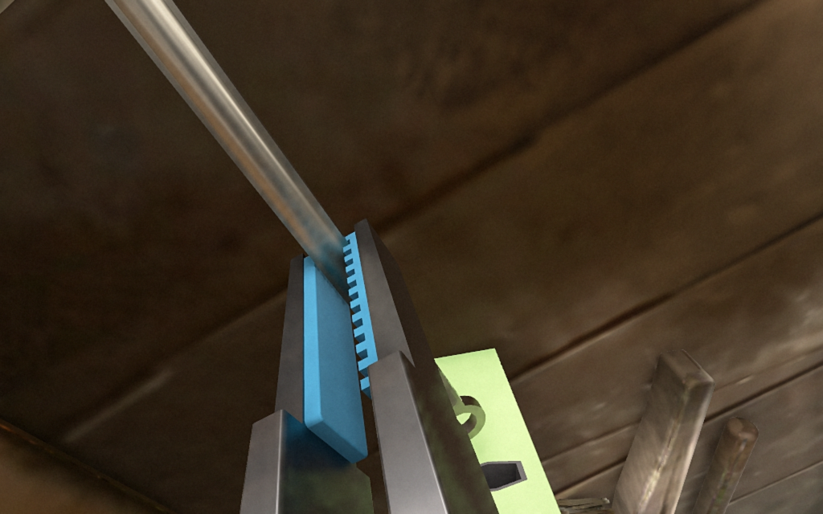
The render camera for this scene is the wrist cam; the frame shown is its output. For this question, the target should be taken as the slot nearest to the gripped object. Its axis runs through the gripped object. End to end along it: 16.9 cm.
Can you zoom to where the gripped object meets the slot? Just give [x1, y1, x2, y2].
[380, 334, 560, 514]
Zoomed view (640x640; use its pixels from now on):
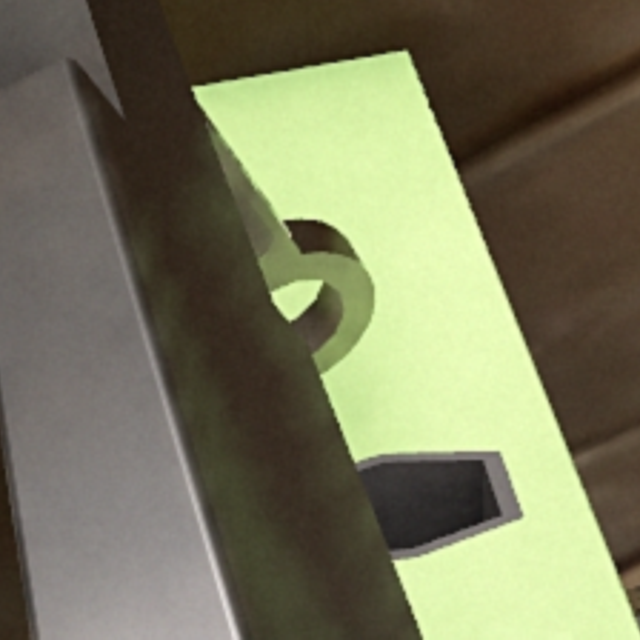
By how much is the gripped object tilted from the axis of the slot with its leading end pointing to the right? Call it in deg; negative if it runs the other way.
19.9
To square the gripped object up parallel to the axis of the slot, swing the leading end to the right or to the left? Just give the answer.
Left
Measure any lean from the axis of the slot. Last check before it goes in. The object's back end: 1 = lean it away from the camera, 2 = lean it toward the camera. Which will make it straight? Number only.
1
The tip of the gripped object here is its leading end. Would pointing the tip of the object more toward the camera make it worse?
No
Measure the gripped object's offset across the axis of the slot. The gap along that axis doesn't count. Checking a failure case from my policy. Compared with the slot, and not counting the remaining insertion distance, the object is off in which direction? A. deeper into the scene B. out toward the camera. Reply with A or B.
A
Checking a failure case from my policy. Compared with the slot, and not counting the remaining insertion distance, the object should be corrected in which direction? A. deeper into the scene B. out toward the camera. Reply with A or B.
B
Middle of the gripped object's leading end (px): [318, 353]
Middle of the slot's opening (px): [396, 504]
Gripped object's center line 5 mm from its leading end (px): [297, 325]
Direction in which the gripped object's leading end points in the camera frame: [0.46, 0.72, 0.53]
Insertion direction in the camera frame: [0.12, 0.85, 0.52]
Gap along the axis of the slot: 17.0 mm
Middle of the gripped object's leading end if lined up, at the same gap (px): [390, 394]
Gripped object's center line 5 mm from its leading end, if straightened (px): [315, 318]
